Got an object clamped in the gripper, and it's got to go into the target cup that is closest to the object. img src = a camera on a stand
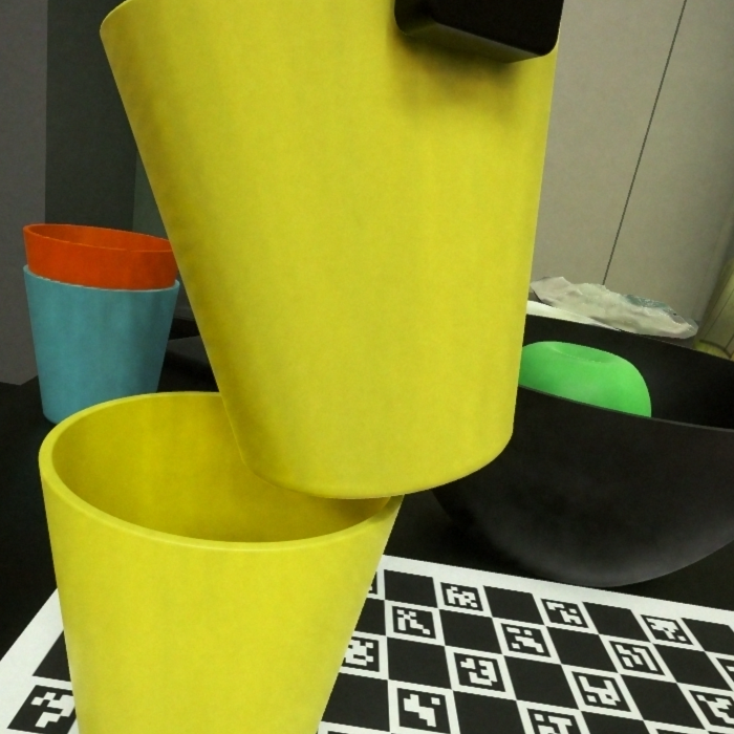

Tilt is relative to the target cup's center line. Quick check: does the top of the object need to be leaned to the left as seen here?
No.
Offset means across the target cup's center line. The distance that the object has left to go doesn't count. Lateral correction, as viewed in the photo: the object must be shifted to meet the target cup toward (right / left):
Left
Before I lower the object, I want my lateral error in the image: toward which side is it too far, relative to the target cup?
The right.
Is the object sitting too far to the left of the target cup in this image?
No
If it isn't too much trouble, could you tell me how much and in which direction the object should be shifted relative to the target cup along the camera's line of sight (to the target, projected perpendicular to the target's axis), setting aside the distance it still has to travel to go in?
1.9 mm away from the camera
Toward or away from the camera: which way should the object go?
Away from the camera
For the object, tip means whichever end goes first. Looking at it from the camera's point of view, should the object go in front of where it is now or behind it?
behind
